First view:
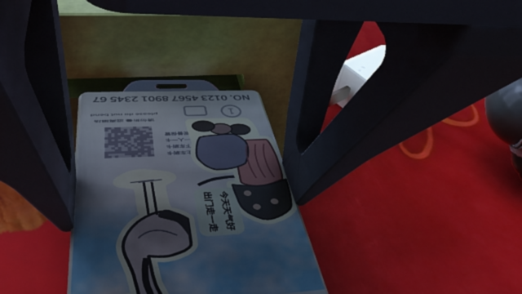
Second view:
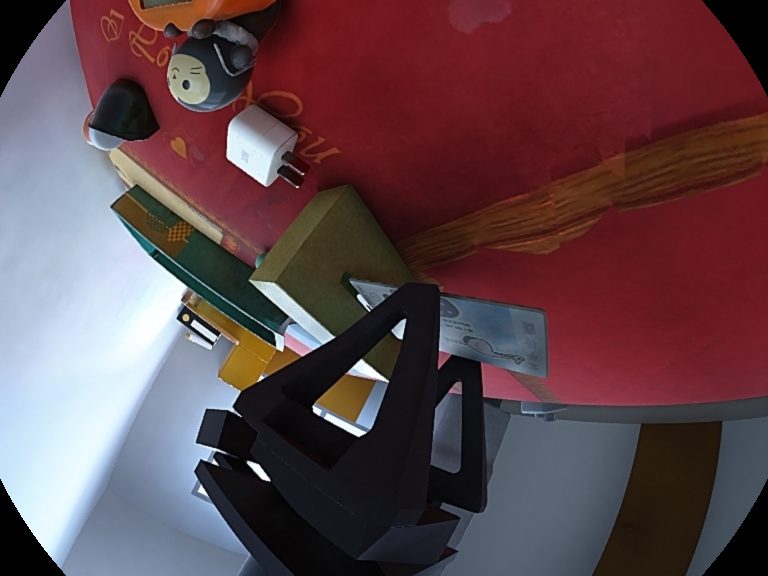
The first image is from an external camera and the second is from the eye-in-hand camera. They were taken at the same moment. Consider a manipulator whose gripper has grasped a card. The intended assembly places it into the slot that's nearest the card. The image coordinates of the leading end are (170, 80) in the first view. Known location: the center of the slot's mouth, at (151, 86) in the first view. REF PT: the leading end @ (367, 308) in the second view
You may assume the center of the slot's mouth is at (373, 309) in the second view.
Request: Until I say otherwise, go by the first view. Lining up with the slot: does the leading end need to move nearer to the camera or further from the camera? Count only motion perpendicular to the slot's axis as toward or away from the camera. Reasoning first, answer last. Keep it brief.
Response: The first view: leading end at (170, 80), slot at (151, 86)
The second view: leading end at (367, 308), slot at (373, 309)
Let g be the gap along the axis, d the offset away from the first view's camera, and s the offset to the right in the first view
s ≈ 6.1 mm
In the first view it looks -1.1 mm out along the axis: 0.63 g + 0.77 d - 0.02 s = -1.1
In the second view it looks -0.2 mm across the axis (down is positive): -0.93 d - 0.37 s = -0.2
Solving: g = 1.2 mm, d = -2.2 mm
Answer: Further
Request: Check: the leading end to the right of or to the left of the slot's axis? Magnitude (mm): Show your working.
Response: Leading end at (170, 80), slot at (151, 86)
Gap along the axis ≈ 1.1 mm
Pushed straight in, it lands at (170, 78)
Its miss has a component of 19.1 px to the right
Scale that way ≈ 3.11 px/mm
Offset = 19.1 / 3.11 = 6.1 mm
Answer: 6.1 mm right
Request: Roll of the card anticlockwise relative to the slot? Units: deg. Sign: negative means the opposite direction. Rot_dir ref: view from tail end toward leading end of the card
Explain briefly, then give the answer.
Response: Across its leading end, its midline runs from (130, 80) to (208, 80)
Matched to the slot, that would run from (130, 81) to (208, 80)
So it's rolled about 1° clockwise
Answer: -1
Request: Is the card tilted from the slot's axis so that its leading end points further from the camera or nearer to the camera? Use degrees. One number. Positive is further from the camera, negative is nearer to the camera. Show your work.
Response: Leading end at (170, 80)
50 mm back along its center line: (187, 191)
If it were straight, that would be at (190, 200)
The difference has a component of 8.4 px nearer to the camera
At about 2.44 px/mm, that's 8.4 / 2.44 = 3.4 mm
Its tail end leans asin(3.4 / 50) = 4° that way, so its leading end points further from the camera
Answer: +4
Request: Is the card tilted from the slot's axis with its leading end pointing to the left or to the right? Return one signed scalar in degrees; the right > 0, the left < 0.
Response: +1
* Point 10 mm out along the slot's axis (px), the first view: (154, 106)
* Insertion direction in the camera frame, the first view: [-0.21, -0.71, 0.67]
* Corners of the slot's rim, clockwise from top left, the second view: (346, 269), (400, 331), (395, 342), (338, 281)
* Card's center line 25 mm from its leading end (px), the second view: (403, 317)
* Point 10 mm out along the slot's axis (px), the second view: (387, 312)
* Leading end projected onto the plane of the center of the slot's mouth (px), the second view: (365, 308)
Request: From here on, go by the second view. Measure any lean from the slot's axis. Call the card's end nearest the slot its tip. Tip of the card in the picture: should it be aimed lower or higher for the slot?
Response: lower
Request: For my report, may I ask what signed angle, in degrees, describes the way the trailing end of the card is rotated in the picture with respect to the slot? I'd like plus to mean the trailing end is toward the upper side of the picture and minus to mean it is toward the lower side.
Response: -4°
